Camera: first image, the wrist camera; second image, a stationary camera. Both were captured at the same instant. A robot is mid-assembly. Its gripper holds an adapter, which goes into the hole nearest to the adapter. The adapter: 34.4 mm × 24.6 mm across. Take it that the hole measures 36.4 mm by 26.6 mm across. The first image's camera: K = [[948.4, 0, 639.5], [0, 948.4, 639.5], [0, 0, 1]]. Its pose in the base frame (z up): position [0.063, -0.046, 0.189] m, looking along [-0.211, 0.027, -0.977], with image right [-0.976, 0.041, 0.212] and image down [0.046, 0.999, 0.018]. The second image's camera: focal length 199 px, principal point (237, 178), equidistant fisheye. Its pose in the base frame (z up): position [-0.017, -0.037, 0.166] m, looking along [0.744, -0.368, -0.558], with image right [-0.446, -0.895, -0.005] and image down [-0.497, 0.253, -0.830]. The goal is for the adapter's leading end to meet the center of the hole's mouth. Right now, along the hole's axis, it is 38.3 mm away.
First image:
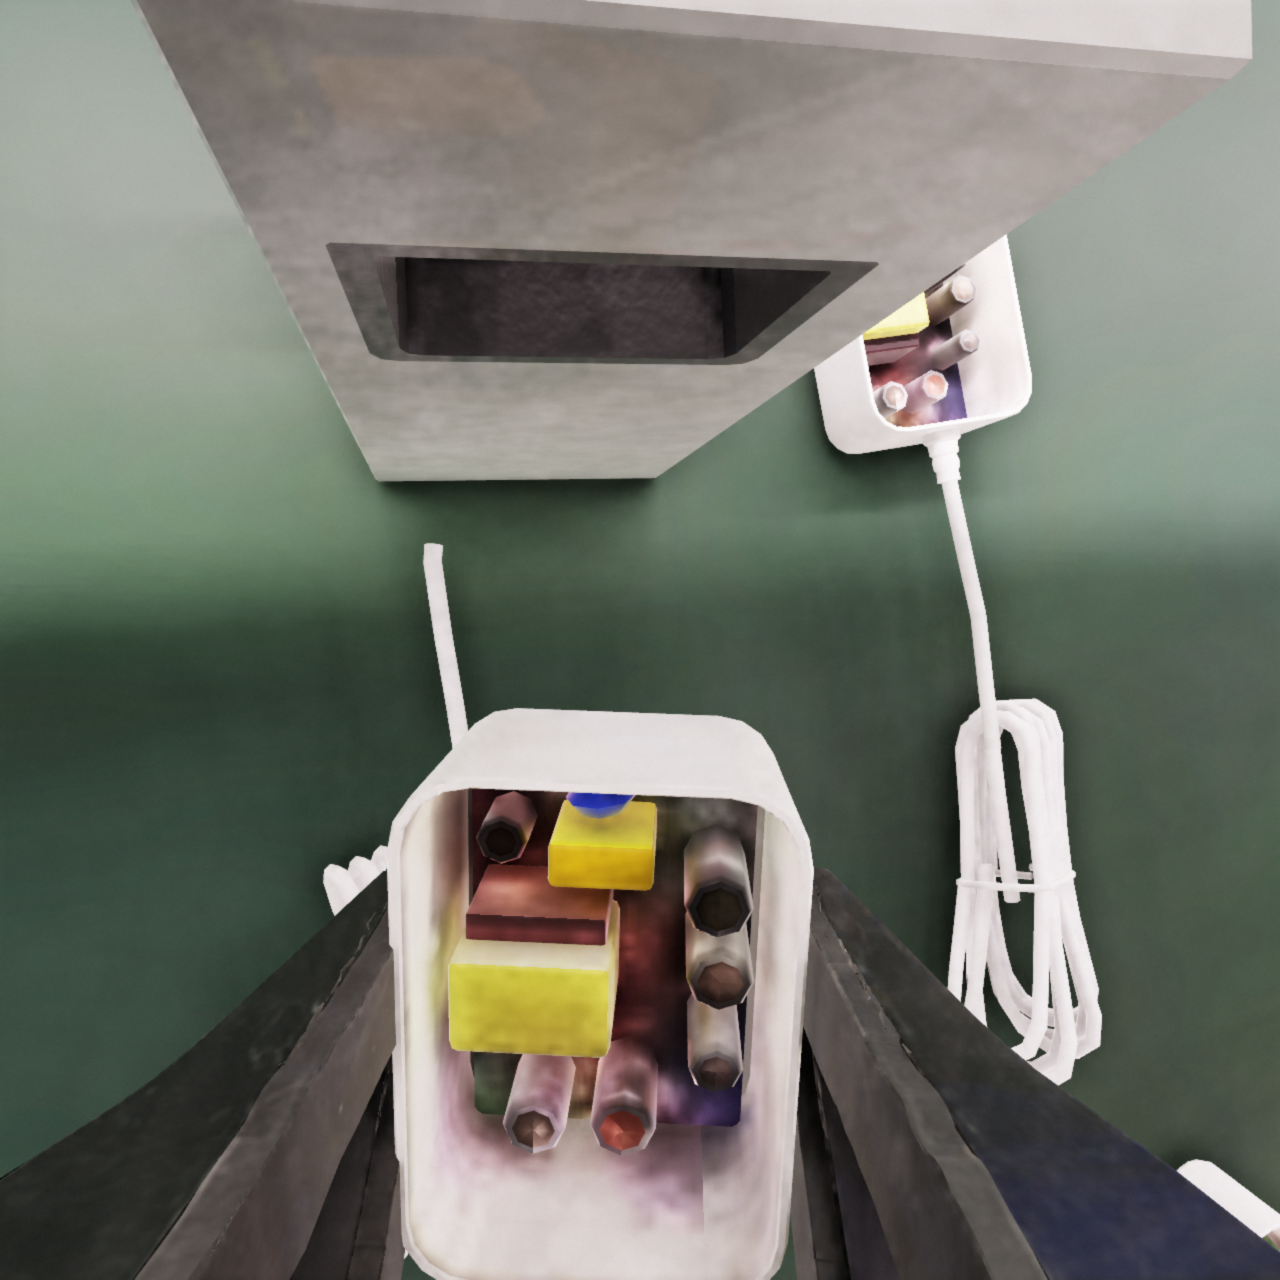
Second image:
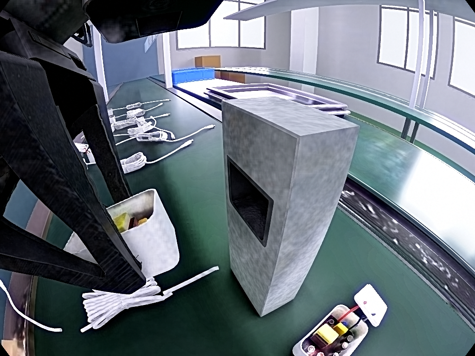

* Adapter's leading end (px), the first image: (610, 735)
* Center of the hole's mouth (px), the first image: (589, 317)
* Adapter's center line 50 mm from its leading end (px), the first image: (600, 1208)
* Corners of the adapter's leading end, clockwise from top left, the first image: (481, 695), (756, 706), (781, 788), (418, 774)
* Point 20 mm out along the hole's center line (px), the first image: (598, 535)
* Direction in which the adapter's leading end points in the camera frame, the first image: [0.03, -0.98, -0.20]
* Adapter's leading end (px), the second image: (168, 222)
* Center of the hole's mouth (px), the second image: (245, 200)
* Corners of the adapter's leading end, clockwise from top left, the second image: (156, 187), (176, 226), (183, 261), (155, 215)
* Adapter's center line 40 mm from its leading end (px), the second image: (96, 252)
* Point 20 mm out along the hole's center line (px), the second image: (207, 213)
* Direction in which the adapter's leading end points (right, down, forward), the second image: [0.89, -0.39, 0.24]
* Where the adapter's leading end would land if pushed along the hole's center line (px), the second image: (245, 197)
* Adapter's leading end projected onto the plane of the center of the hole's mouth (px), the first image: (593, 310)

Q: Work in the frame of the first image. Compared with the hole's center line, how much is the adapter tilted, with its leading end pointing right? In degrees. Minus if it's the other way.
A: 3.5

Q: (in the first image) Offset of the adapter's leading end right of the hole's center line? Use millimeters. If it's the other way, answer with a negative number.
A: 0.4

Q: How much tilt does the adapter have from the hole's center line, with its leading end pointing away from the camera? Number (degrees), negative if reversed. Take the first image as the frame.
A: -10.2

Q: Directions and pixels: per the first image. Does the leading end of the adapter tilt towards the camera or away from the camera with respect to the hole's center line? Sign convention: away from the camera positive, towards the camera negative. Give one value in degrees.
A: -10.2

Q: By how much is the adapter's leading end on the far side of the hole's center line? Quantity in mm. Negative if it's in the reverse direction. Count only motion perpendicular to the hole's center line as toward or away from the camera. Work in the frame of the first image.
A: -1.9

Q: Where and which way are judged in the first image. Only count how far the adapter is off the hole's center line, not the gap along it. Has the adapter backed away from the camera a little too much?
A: No

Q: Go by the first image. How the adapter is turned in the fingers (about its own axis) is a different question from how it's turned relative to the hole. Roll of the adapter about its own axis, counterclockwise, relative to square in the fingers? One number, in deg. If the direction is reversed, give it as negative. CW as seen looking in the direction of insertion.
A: 3.3

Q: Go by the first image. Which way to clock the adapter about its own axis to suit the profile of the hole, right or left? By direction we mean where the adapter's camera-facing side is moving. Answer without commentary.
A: Right

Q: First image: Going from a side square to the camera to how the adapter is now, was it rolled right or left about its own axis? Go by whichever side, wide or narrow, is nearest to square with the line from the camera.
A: Left

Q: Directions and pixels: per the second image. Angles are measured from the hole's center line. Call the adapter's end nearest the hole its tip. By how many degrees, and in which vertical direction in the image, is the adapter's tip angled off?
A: 6.4° up
